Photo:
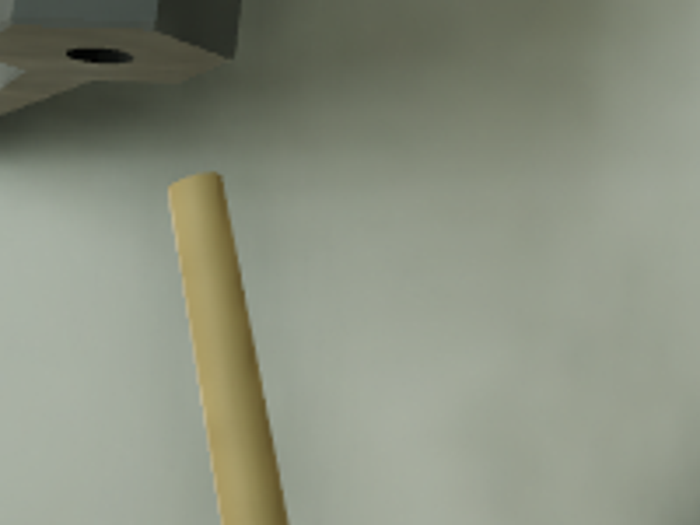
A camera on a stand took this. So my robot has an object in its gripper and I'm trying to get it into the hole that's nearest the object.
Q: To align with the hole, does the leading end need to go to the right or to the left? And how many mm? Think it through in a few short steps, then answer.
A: Leading end at (194,183), hole at (100,55)
Gap along the axis ≈ 9.2 mm
Pushed straight in, it lands at (208,69)
Its miss has a component of 109.0 px to the right
Scale that way ≈ 12.57 px/mm
Offset = 109.0 / 12.57 = 8.7 mm
So: left, 8.7 mm

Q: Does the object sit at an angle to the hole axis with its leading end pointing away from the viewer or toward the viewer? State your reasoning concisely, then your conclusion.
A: If it were straight, the object would be seen about 81° from end-on
It's seen about 71° from end-on
Its rear end leans 81 - 71 = 10° toward the viewer, so its leading end points away from the viewer
So: away

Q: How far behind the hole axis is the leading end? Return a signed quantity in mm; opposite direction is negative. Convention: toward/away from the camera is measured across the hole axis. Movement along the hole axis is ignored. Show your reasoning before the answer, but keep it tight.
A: Leading end at (194,183), hole at (100,55)
Gap along the axis ≈ 9.2 mm
Pushed straight in, it lands at (208,69)
Its miss has a component of 6.6 px away from the viewer
Scale that way ≈ 2.79 px/mm
Offset = 6.6 / 2.79 = 2.4 mm
So: 2.4

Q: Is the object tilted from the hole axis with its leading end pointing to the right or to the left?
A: left
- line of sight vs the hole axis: 77°
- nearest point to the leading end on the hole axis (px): (83,173)
